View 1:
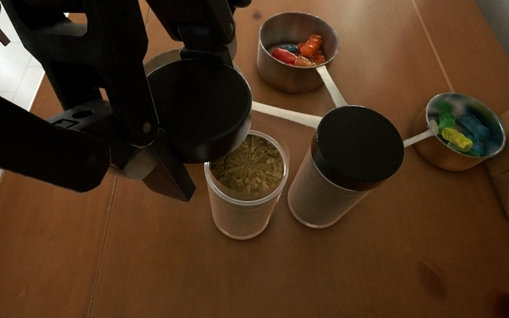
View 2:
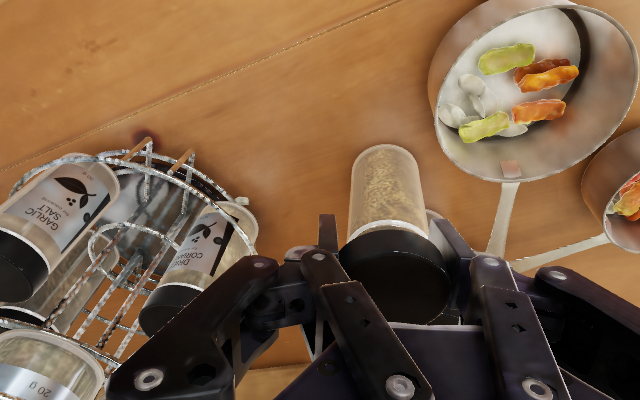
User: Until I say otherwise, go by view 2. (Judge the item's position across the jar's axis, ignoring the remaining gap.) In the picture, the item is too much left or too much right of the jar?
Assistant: Too much left
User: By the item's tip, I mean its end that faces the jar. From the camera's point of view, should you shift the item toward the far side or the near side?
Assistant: The far side
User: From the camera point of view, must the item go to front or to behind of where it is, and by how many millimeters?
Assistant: To behind, 22.7 mm
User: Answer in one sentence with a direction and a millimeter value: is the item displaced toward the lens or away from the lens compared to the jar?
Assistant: It is displaced 22.7 mm toward the lens.
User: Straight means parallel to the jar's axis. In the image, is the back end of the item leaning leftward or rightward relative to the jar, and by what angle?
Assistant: Rightward, 4°
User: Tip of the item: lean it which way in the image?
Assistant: Right
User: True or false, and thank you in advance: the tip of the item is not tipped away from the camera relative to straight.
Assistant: False
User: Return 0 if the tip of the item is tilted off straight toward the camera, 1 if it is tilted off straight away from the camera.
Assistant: 1
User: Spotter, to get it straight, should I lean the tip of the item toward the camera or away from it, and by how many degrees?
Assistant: Toward the camera, 2°
